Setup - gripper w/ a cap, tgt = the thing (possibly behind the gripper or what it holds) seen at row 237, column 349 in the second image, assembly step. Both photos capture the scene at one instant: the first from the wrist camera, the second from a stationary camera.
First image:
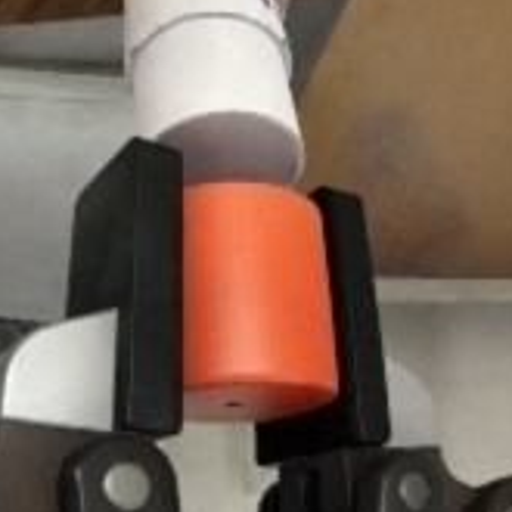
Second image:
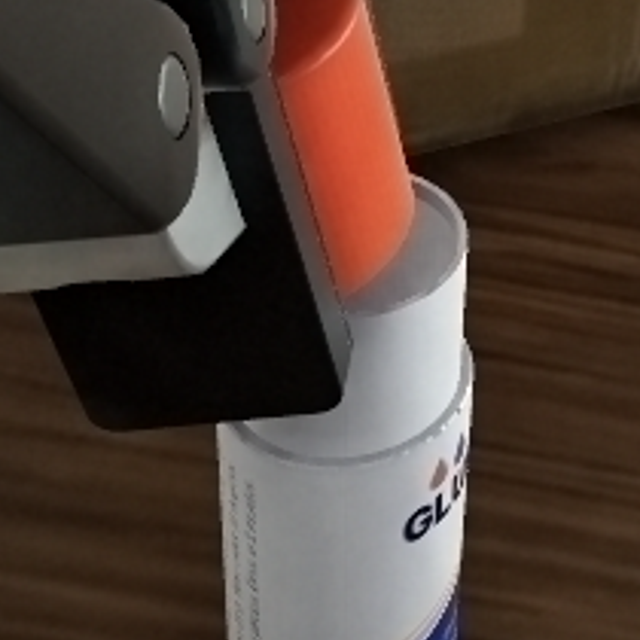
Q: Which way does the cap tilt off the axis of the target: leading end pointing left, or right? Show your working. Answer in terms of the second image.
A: Leading end at (271, 228)
10 mm back along its center line: (246, 150)
If it were straight, that would be at (269, 146)
The difference has a component of 23.2 px left
At about 11.63 px/mm, that's 23.2 / 11.63 = 2.0 mm
Its back end leans asin(2.0 / 10) = 12° that way, so its leading end points right
Final answer: right

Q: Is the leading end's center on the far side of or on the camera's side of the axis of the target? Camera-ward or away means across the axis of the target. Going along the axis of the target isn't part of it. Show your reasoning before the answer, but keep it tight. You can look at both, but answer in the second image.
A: The second image: leading end at (271, 228), target at (349, 237)
The first image: leading end at (225, 226), target at (222, 169)
Let g be the gap along the axis, d the offset away from the second image's camera, and s the offset to the right in the second image
s ≈ -7.2 mm
In the second image it looks 1.1 mm out along the axis: 0.75 g + 0.66 d + 0.02 s = 1.1
In the first image it looks 8.1 mm out along the axis: 0.76 g - 0.27 d - 0.59 s = 8.1
Solving: g = 4.1 mm, d = -2.8 mm
Final answer: camera's side

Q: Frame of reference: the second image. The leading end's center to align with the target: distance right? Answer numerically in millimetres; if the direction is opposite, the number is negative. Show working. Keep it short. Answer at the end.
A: Leading end at (271, 228), target at (349, 237)
Gap along the axis ≈ 4.1 mm
Pushed straight on, it lands at (272, 260)
Its miss has a component of 77.2 px left
Scale that way ≈ 10.79 px/mm
Offset = 77.2 / 10.79 = 7.2 mm
Final answer: 7.2

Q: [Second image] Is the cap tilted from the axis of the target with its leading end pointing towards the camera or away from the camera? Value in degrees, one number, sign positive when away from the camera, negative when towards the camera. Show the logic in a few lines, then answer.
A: If it were straight, the cap would be seen about 49° from end-on
It's seen about 49° from end-on
Its back end leans 49 - 49 = 0°
Final answer: 0

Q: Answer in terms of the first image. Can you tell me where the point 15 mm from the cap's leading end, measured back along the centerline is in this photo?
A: (230, 326)

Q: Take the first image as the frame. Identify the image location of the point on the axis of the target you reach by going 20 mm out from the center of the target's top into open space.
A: (238, 293)

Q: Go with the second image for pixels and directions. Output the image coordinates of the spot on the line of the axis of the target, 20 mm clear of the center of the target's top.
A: (351, 76)

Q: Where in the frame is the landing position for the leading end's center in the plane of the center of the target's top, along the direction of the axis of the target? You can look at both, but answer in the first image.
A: (223, 204)

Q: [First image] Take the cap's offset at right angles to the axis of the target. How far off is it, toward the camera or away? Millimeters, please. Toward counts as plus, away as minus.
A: -7.6 mm

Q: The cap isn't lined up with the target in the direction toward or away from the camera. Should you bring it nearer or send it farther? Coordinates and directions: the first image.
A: Nearer
